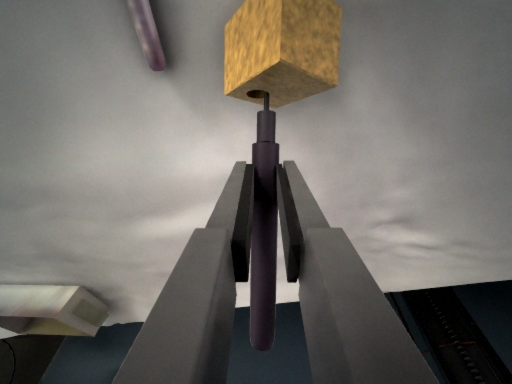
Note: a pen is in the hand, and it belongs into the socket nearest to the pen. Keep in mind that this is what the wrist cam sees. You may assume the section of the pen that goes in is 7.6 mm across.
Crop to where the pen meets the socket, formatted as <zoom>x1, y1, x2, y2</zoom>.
<zoom>200, 60, 310, 170</zoom>
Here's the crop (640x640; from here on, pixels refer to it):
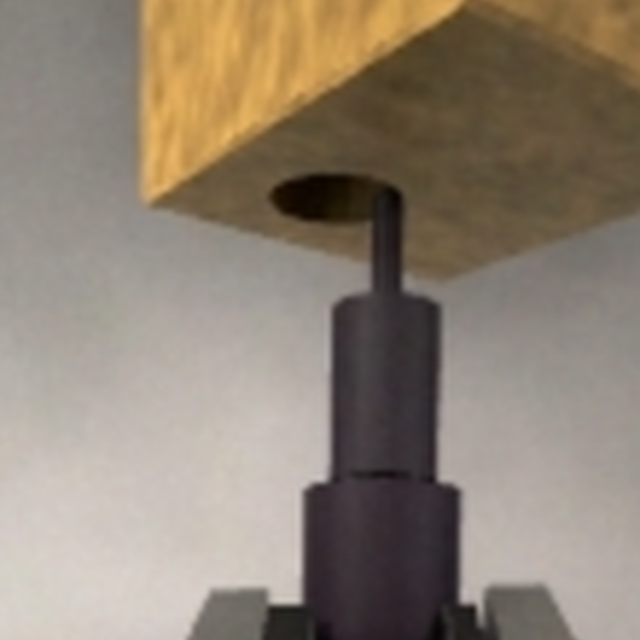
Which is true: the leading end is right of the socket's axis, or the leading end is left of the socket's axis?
right
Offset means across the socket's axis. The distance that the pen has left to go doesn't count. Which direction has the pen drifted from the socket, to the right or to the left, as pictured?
It has drifted to the right.
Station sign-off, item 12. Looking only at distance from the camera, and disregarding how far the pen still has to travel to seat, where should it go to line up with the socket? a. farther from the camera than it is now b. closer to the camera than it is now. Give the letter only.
a
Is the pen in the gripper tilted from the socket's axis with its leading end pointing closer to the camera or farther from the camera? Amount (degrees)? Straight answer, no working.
farther, 1.9°
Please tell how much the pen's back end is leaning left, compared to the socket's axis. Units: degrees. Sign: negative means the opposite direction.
-0.4
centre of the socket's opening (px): (336, 200)
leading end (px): (388, 187)
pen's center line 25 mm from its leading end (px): (381, 554)
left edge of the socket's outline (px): (269, 199)
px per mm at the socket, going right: 13.6
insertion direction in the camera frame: [0.02, -0.99, -0.11]
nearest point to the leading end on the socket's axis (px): (336, 214)
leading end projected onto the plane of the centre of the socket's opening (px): (389, 171)
